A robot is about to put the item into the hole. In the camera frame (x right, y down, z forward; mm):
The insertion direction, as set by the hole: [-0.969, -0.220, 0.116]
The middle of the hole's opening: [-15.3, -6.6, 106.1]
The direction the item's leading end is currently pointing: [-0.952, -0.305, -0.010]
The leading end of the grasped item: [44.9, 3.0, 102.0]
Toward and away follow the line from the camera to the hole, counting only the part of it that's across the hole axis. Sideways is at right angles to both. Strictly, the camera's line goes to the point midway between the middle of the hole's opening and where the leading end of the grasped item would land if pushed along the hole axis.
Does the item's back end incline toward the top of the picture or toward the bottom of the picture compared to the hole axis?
Down
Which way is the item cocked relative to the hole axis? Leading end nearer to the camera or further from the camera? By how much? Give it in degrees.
Nearer, 7°
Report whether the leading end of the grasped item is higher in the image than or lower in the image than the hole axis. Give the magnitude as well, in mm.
Higher, 3.8 mm
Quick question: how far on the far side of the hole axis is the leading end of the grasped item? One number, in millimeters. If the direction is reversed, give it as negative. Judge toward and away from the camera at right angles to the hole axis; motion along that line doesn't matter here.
3.2
